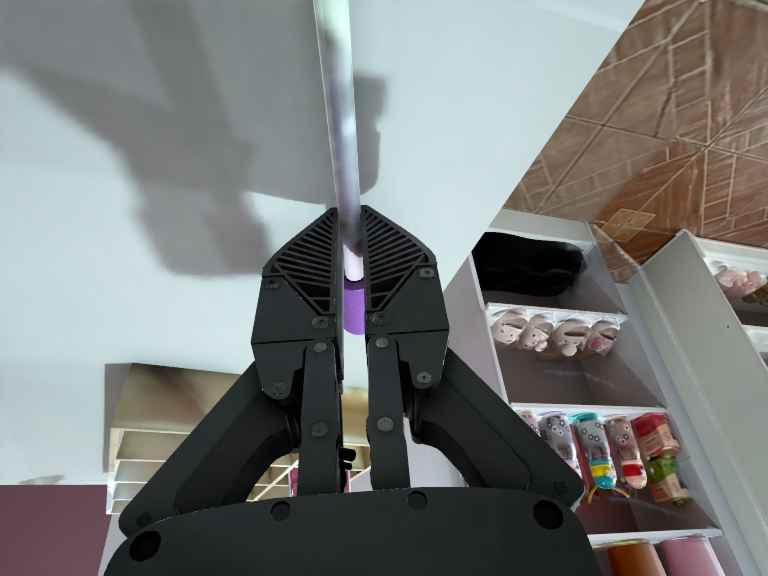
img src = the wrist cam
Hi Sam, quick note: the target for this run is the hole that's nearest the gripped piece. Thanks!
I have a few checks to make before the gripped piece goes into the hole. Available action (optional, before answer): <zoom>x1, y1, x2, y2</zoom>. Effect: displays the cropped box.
<zoom>310, 200, 410, 300</zoom>
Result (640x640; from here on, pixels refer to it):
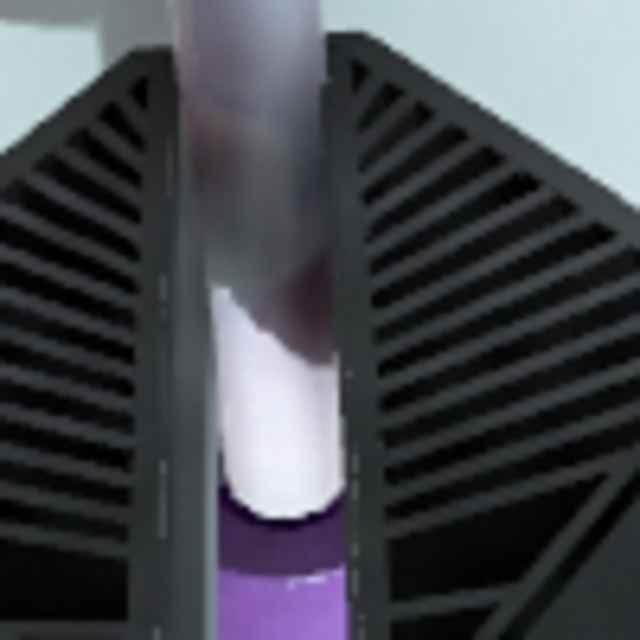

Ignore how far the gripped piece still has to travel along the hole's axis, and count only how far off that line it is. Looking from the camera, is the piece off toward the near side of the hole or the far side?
Near side

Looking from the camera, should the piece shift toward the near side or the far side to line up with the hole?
Far side

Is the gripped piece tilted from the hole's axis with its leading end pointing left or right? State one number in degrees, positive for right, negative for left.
-1

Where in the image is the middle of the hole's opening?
(286, 463)

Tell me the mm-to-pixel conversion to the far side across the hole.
10.8

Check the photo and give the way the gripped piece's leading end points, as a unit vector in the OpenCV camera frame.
[0.00, 0.57, 0.82]

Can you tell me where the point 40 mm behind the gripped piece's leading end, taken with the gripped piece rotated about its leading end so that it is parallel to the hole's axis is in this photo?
(247, 103)

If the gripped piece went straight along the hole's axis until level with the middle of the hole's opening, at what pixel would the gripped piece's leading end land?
(289, 491)
